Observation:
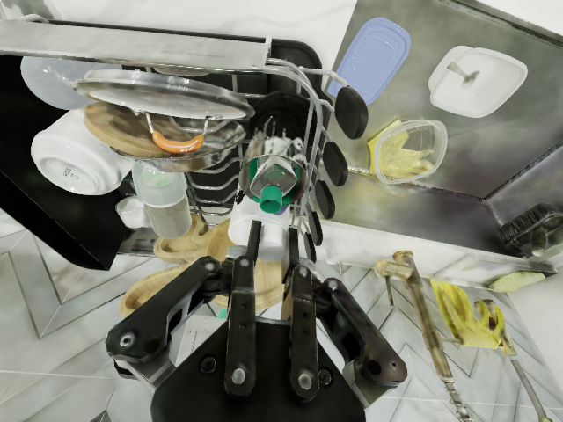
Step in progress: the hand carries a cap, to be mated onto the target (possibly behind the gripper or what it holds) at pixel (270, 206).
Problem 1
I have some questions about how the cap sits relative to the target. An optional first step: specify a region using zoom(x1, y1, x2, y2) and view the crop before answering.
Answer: zoom(220, 160, 330, 270)
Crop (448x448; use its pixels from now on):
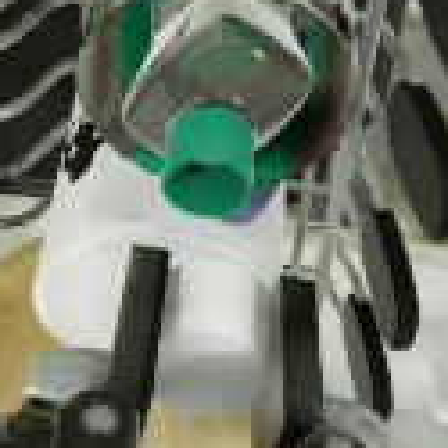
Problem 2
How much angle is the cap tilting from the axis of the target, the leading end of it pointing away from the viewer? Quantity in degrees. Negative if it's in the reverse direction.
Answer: 10.6
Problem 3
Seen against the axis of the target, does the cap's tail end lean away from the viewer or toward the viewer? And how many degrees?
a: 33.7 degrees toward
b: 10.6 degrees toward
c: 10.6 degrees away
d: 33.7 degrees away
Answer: b
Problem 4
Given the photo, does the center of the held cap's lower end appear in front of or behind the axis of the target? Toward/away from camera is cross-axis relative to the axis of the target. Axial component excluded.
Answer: In front
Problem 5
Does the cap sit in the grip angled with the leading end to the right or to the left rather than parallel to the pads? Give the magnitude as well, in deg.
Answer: 0.8 degrees left
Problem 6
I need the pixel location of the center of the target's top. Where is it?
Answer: x=206, y=189
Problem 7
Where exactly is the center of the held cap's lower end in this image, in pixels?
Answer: x=207, y=303
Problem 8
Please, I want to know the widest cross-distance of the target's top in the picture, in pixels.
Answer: 91
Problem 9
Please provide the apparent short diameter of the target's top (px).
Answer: 60
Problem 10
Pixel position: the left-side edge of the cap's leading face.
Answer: x=146, y=299
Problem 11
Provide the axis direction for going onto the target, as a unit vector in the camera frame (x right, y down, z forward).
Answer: [0.04, -0.76, 0.65]
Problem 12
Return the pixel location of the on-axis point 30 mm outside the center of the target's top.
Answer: x=196, y=300
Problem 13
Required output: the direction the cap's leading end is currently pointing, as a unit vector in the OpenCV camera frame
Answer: [-0.01, -0.63, 0.78]
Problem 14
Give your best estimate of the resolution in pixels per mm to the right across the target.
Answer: 4.5
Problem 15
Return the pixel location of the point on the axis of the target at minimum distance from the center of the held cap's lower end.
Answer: x=194, y=319
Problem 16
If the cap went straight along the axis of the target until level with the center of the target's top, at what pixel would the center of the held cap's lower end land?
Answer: x=219, y=171
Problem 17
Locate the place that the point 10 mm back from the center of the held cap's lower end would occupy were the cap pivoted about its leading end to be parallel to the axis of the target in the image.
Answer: x=203, y=348
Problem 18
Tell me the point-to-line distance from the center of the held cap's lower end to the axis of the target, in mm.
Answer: 6.3
